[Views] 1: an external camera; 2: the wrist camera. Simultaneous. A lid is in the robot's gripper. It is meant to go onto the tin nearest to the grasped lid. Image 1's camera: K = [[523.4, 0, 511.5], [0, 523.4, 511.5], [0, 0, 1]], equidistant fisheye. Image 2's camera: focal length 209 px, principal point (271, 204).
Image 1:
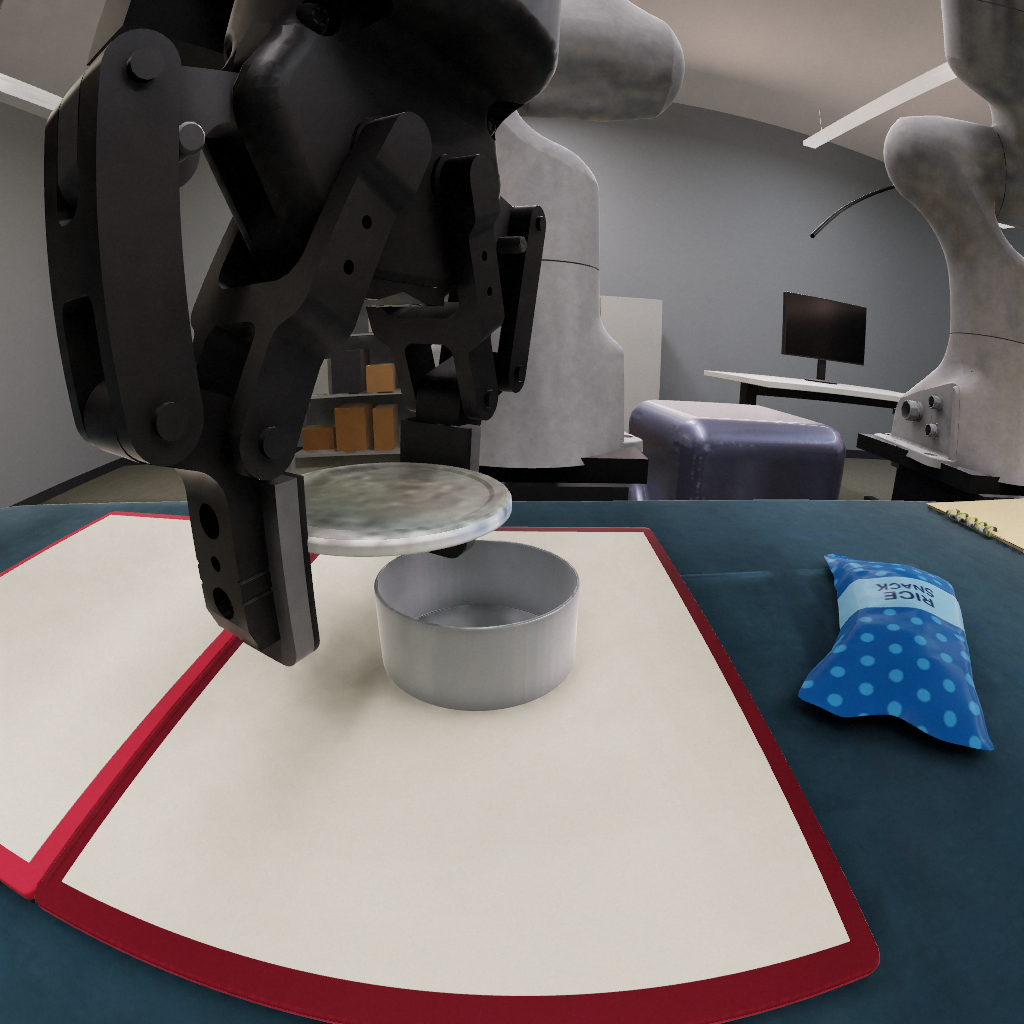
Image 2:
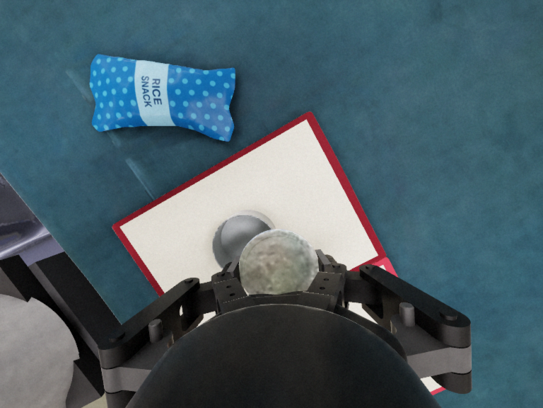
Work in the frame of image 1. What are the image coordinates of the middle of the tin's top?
(476, 576)
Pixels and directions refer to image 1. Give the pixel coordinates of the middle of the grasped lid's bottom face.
(382, 505)
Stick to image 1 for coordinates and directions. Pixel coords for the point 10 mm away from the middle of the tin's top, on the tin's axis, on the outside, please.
(475, 542)
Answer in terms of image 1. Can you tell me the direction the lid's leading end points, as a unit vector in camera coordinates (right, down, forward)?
[-0.03, 0.95, 0.32]
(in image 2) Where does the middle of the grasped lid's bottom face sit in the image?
(278, 267)
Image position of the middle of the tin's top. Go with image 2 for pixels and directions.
(245, 247)
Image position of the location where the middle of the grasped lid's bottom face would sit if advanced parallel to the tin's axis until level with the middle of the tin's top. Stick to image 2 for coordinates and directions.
(278, 254)
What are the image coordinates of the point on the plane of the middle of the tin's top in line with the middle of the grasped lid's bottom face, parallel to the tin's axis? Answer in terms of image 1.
(391, 612)
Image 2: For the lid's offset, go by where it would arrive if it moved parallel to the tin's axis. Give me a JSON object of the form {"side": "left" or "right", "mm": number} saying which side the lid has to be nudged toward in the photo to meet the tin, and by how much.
{"side": "left", "mm": 29.1}
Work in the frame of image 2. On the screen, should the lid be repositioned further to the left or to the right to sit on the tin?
It should be repositioned further to the left.
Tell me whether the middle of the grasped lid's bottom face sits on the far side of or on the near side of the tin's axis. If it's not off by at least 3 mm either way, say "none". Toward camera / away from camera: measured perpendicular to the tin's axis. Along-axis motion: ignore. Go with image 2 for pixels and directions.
none
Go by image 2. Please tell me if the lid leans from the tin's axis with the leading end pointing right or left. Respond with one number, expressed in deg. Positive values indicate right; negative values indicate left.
0.7
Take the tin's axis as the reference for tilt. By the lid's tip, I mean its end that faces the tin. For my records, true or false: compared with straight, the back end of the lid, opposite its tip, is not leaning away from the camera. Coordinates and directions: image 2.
True
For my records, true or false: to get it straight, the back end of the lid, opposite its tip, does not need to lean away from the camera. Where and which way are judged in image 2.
False
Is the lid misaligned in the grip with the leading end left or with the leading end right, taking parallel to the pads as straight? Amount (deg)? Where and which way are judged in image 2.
Hard to tell from this view: probably between 25.0 deg left and 24.0 deg right. A closer look or another angle would help.
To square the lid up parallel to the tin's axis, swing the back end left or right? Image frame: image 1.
left
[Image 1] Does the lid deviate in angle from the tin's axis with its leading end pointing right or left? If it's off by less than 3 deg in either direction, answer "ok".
ok
